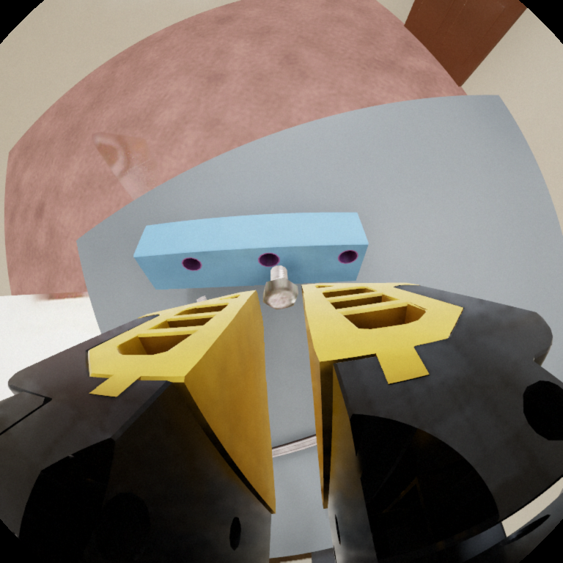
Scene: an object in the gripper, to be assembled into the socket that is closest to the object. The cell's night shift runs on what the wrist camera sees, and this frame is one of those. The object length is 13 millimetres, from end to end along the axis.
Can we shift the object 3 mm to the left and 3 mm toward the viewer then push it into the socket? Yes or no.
No. Tilt the object's rear end 10 deg away from the viewer, pivoting on its leading end. Then make that move, and push it straight in.
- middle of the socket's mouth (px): [268, 260]
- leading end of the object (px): [278, 271]
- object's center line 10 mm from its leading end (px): [280, 292]
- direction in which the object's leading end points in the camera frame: [-0.05, -0.69, 0.72]
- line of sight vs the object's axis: 42 deg
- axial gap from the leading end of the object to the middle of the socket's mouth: 3 mm
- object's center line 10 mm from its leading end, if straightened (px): [279, 296]
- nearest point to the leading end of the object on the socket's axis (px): [269, 265]
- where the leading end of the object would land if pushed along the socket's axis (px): [278, 266]
